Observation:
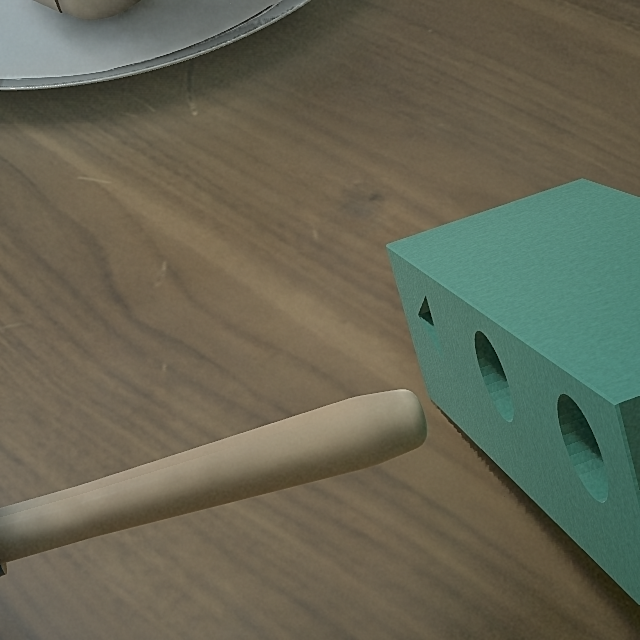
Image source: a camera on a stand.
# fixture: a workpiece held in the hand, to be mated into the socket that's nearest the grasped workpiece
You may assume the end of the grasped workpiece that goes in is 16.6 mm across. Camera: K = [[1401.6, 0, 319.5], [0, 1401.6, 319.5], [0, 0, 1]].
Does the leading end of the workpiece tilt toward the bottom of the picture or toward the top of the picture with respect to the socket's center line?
Down

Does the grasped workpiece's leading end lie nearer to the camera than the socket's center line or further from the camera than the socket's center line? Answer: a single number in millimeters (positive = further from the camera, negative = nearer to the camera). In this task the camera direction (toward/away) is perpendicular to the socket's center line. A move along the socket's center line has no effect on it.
+3

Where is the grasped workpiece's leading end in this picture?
(421, 414)

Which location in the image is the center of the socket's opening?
(493, 376)

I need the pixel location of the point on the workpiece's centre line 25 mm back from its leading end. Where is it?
(319, 444)

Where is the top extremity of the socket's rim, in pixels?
(477, 330)

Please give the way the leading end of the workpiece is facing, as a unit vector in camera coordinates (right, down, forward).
[0.95, -0.27, 0.14]

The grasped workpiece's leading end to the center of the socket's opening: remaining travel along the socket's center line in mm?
19 mm

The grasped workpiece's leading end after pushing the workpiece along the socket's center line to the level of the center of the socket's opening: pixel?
(495, 388)

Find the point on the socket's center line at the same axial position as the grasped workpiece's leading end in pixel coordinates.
(419, 402)
